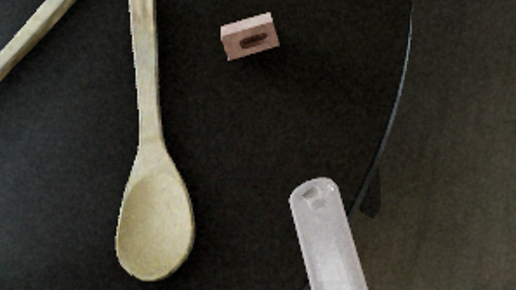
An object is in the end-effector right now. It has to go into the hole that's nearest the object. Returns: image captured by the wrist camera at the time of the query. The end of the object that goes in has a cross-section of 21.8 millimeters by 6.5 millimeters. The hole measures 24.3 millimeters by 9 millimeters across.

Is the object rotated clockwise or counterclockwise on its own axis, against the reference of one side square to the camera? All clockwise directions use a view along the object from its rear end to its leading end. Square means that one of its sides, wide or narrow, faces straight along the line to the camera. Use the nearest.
Counterclockwise
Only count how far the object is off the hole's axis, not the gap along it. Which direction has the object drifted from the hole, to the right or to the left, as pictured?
It has drifted to the right.
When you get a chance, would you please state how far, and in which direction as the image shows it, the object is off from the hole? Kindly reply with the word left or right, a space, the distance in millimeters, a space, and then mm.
right 13 mm
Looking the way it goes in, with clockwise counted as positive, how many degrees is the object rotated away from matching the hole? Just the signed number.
-8
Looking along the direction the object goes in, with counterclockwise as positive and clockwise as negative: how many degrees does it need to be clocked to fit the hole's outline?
-8°
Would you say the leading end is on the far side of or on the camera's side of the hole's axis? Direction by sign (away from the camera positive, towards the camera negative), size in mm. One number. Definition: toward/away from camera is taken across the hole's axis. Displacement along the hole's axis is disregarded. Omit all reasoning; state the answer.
-1
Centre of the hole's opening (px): [254, 41]
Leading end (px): [310, 184]
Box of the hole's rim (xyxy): [239, 32, 269, 49]
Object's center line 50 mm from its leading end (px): [330, 253]
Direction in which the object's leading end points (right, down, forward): [-0.12, -0.43, 0.90]
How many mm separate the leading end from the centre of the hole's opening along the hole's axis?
Hard to tell from this far: about 204 to 255 mm. A closer look would settle it.
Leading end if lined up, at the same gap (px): [281, 192]
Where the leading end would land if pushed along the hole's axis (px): [270, 36]
